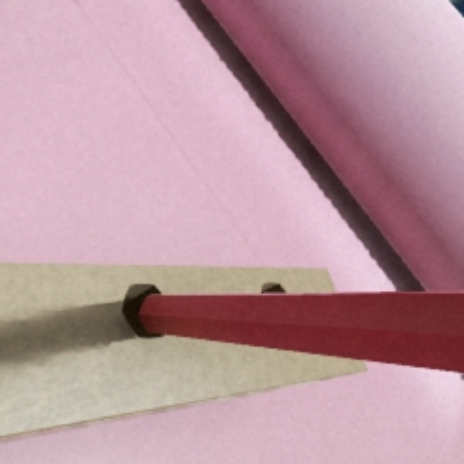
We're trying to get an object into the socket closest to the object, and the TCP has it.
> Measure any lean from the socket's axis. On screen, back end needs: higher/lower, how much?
Higher, 16°
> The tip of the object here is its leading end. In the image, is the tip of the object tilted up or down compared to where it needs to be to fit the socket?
up
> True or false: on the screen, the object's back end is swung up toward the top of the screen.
False
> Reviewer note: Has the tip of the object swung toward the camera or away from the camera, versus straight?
The tip has swung 7° away from the camera.
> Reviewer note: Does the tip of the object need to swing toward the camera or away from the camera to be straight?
The tip needs to swing 7° toward the camera.
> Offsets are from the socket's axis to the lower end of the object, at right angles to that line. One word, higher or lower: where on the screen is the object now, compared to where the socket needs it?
lower
